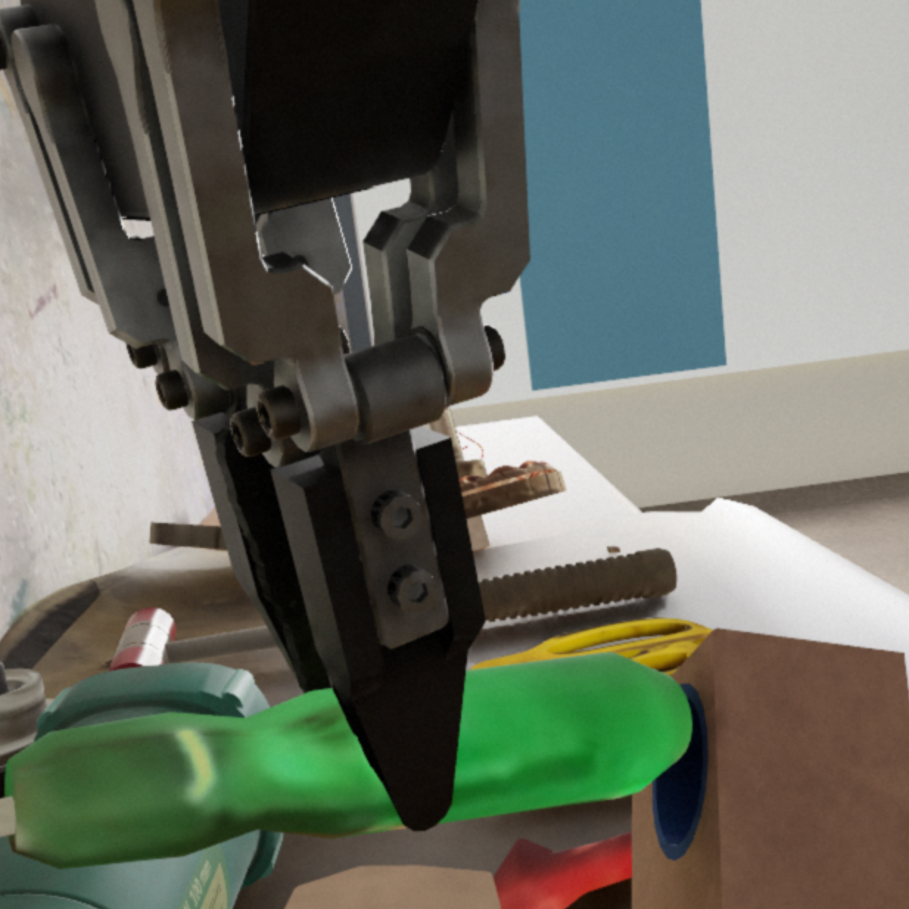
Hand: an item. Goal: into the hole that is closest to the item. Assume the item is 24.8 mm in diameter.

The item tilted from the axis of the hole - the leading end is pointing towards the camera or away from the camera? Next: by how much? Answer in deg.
Away, 22°

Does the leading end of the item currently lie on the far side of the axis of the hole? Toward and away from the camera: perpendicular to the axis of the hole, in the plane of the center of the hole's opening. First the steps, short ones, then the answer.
Leading end at (662, 716), hole at (678, 770)
Gap along the axis ≈ 4.3 mm
Pushed straight in, it lands at (686, 719)
Its miss has a component of 3.7 px towards the camera
Scale that way ≈ 1.75 px/mm
Offset = 3.7 / 1.75 = 2.1 mm
=> No

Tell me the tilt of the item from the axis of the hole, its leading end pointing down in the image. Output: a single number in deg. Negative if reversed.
-13
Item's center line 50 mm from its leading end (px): (411, 753)
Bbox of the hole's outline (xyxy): [656, 697, 702, 845]
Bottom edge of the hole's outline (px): (671, 845)
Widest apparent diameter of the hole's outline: 148 px
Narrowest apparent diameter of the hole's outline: 45 px
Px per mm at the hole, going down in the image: 5.7
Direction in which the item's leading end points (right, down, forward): [0.87, -0.04, 0.48]
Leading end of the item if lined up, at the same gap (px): (654, 767)
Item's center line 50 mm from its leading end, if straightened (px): (383, 682)
